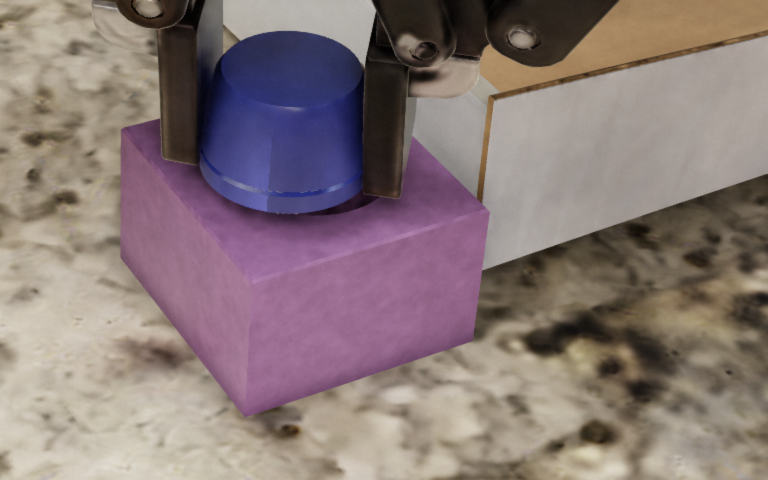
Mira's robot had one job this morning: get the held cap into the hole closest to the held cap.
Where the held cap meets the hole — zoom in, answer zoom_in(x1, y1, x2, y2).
zoom_in(150, 10, 510, 370)
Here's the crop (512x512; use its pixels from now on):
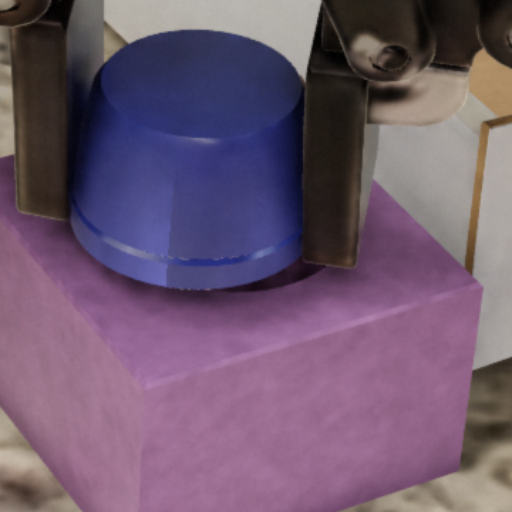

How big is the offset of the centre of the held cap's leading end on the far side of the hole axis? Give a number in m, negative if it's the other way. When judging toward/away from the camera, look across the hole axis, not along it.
-0.0118

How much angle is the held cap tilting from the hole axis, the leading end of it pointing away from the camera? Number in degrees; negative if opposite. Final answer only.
+1

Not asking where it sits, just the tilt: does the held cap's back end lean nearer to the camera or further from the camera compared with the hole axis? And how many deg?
Nearer, 1°
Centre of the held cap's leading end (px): [192, 222]
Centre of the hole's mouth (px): [226, 220]
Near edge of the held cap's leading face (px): [187, 296]
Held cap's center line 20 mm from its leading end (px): [200, 92]
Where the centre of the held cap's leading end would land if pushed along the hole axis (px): [190, 269]
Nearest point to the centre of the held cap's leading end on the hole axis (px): [229, 173]
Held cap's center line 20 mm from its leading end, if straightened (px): [200, 92]
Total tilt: 1°
